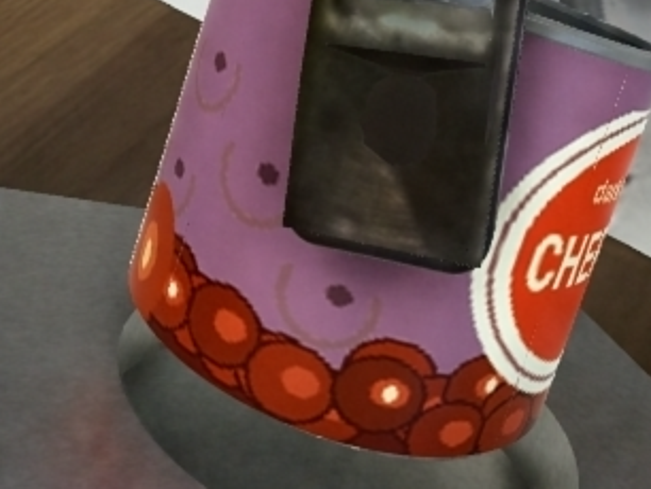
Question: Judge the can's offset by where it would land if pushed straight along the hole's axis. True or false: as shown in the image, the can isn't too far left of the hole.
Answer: False
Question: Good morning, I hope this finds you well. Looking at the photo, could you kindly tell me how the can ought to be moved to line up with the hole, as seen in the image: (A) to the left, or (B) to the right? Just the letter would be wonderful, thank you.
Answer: B
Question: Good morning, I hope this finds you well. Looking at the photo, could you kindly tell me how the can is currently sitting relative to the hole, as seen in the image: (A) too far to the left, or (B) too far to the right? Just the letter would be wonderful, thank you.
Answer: A
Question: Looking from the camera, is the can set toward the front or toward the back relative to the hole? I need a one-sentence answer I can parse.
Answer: It is set toward the back.
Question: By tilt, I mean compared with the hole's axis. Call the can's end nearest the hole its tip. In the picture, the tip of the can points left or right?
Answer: left
